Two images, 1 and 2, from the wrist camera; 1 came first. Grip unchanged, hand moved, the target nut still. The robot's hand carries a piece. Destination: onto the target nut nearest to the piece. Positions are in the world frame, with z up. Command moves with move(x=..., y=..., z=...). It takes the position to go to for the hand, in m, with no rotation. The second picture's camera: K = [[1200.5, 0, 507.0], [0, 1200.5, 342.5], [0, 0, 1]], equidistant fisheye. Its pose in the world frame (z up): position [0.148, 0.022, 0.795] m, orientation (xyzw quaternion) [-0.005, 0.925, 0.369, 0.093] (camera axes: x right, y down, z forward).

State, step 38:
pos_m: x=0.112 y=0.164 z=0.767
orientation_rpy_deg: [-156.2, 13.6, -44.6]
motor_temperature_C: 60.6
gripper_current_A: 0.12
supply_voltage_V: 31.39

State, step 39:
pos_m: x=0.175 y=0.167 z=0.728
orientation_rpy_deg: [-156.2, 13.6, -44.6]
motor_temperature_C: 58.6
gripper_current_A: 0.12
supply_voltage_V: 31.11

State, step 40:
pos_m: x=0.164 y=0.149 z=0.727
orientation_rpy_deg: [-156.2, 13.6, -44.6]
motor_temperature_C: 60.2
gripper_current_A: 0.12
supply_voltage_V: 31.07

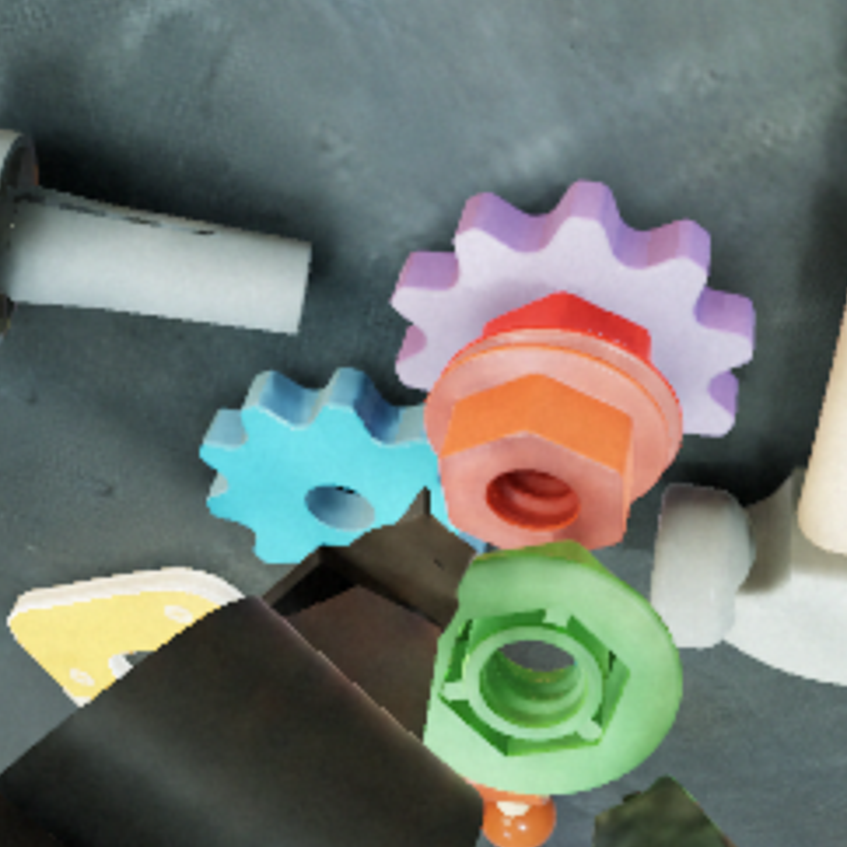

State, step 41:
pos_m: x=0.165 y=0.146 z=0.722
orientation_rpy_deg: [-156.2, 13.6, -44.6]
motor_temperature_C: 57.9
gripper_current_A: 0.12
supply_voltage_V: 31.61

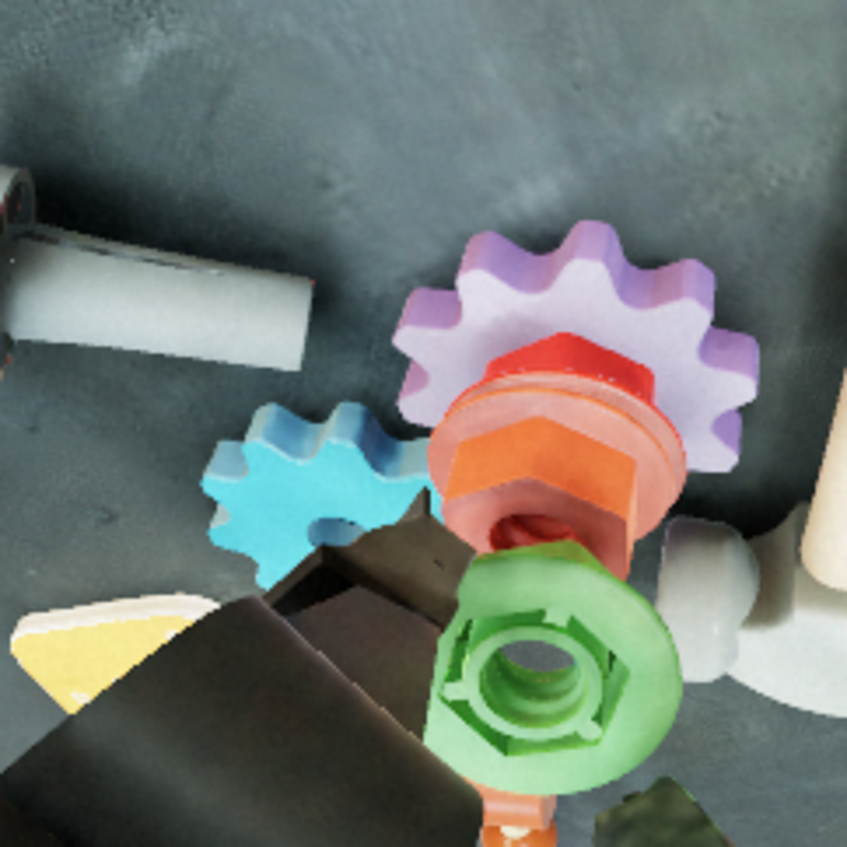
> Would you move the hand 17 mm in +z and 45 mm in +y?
move(x=0.165, y=0.191, z=0.739)
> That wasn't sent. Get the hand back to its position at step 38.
move(x=0.112, y=0.164, z=0.767)
